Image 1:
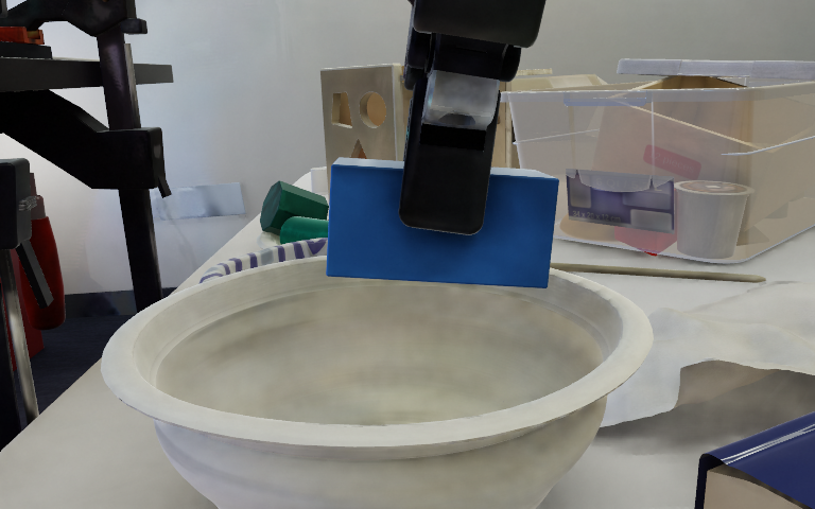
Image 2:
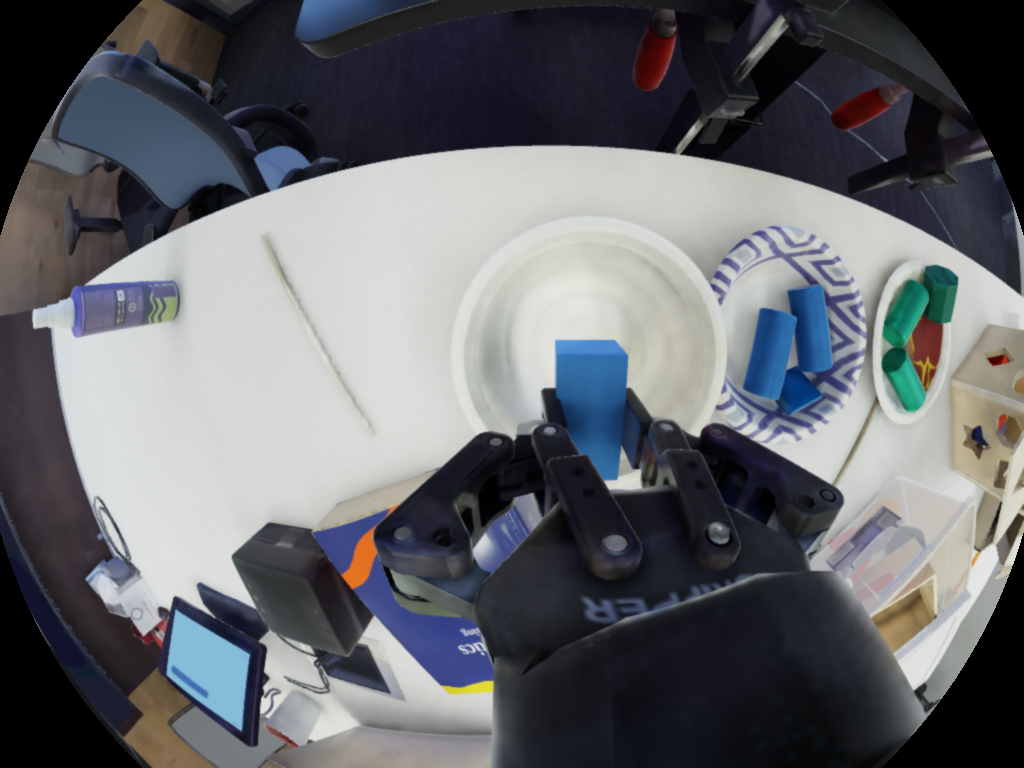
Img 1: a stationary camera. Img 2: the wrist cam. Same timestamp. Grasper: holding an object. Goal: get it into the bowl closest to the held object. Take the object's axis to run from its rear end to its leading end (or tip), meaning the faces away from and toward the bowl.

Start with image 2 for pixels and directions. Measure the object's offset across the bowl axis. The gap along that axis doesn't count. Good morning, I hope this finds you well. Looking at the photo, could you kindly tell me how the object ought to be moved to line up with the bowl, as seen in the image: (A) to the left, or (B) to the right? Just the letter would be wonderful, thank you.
B

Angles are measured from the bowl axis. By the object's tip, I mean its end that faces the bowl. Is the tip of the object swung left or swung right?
It's swung left.

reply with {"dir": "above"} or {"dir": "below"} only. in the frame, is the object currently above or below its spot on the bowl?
{"dir": "below"}

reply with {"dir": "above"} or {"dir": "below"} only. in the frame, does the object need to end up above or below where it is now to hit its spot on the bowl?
{"dir": "above"}

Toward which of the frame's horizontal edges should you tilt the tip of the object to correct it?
Toward the bottom edge

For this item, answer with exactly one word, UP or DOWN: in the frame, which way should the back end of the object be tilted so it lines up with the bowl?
UP

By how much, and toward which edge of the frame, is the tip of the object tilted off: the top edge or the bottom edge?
6° toward the top edge
